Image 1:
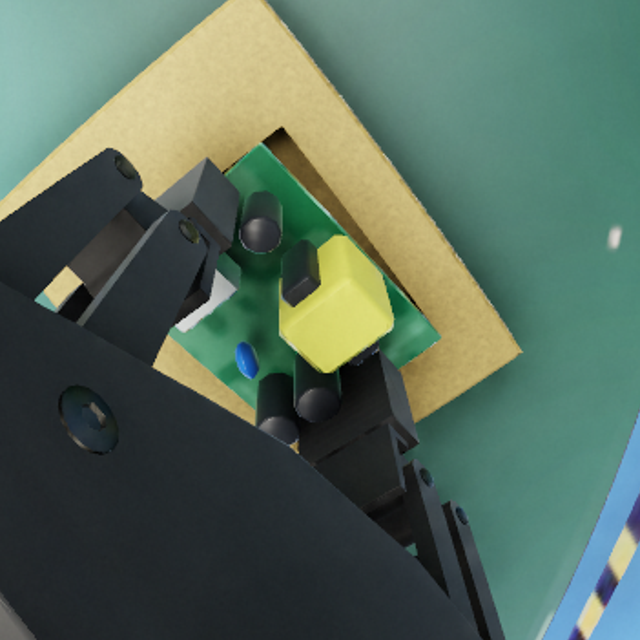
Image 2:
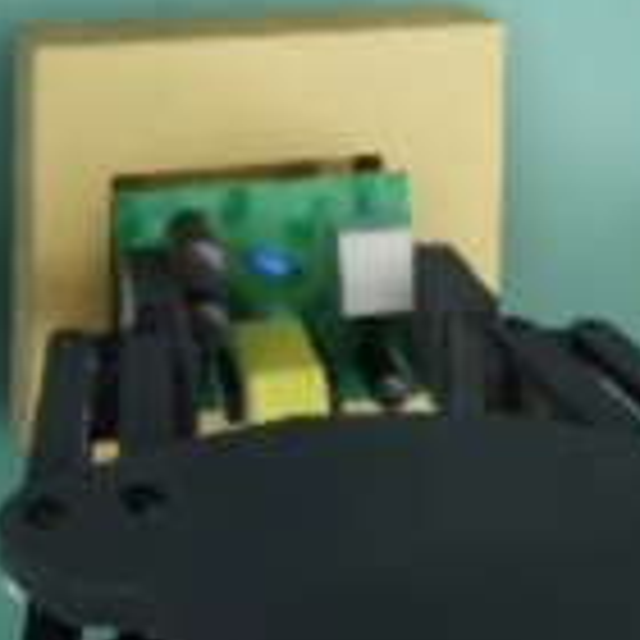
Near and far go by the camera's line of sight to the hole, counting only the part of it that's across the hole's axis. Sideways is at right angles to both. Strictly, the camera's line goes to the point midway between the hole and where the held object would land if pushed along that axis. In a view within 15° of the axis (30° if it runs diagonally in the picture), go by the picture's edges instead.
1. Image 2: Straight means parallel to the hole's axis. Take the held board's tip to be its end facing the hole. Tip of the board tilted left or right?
Right
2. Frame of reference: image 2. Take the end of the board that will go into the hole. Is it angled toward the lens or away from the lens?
Away from the lens
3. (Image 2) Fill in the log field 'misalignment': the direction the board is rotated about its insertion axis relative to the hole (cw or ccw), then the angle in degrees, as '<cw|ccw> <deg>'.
ccw 4
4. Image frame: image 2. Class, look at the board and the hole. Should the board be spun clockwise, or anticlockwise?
clockwise
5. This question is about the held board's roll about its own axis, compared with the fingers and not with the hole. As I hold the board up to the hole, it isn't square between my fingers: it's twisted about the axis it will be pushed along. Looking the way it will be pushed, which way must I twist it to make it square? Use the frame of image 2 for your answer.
Clockwise
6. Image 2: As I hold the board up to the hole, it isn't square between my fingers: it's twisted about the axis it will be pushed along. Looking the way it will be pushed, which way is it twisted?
Counterclockwise
